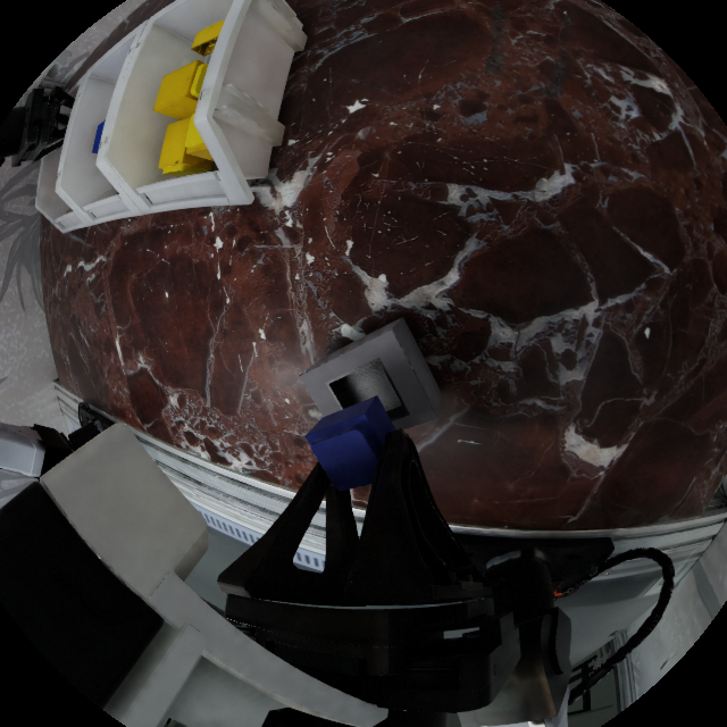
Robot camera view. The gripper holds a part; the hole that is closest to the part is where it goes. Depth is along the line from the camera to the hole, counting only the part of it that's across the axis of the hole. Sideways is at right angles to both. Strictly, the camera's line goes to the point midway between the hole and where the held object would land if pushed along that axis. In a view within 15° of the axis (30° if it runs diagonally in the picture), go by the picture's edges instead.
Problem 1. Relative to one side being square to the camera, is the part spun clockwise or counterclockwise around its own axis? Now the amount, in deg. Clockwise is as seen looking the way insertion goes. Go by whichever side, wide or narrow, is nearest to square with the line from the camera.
Clockwise, 34.6 deg
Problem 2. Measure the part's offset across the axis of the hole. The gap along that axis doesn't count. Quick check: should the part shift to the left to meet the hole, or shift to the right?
It should shift to the left.
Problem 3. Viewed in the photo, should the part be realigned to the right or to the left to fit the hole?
Left
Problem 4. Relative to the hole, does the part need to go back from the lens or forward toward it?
Forward toward the lens, 2.5 mm.
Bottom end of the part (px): [364, 435]
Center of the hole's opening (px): [366, 398]
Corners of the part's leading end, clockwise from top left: [322, 417], [377, 395], [408, 452], [353, 468]
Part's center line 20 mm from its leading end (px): [350, 457]
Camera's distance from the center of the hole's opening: 16.7 cm
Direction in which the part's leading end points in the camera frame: [0.29, -0.28, 0.91]
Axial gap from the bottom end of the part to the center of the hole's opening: 27.7 mm
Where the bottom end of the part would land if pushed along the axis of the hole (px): [377, 409]
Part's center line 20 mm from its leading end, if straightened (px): [351, 459]
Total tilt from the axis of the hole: 2.0 deg
